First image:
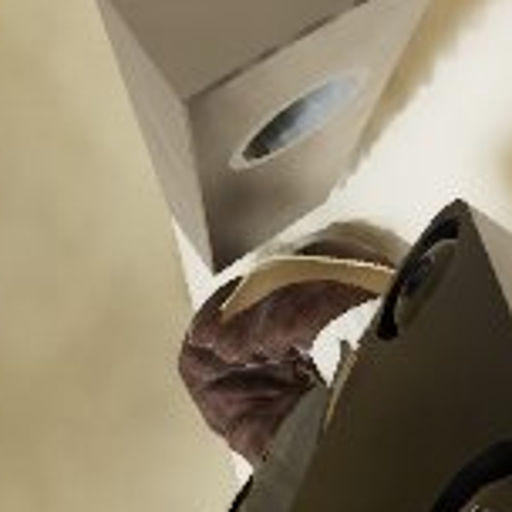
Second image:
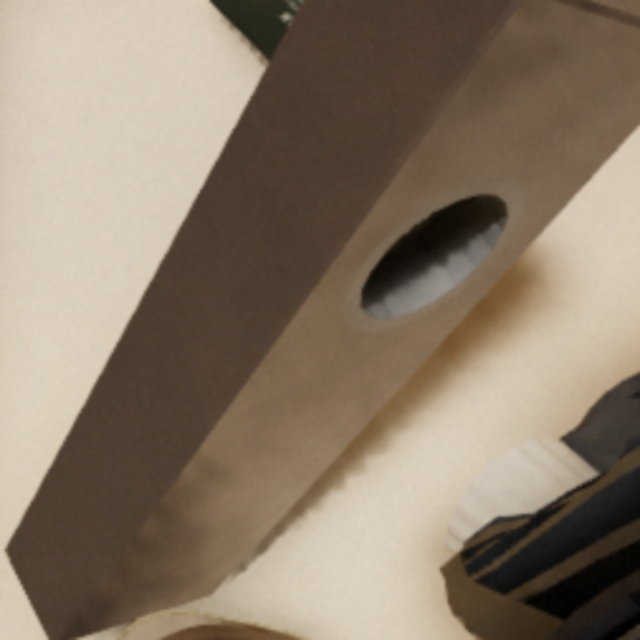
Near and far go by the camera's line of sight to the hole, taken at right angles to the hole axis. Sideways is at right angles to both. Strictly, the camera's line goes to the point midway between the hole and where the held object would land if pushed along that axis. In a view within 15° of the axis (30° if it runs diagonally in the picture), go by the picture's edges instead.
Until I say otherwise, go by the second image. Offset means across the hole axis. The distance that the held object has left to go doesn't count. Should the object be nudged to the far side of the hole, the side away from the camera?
Yes
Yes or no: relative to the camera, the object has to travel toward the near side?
No
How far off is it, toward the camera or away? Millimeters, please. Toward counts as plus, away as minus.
+5 mm
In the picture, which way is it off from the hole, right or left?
left
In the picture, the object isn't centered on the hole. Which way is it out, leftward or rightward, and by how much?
Leftward, 8 mm
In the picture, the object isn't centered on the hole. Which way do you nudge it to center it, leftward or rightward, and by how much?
Rightward, 8 mm
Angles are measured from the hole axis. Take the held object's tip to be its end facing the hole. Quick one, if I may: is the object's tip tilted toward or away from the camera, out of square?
Away
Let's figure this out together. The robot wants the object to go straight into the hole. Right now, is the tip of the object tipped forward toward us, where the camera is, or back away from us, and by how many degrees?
Back away from us, 22 degrees.
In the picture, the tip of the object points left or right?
left
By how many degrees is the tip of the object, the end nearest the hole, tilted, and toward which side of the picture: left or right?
15° to the left
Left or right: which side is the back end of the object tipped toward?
Right
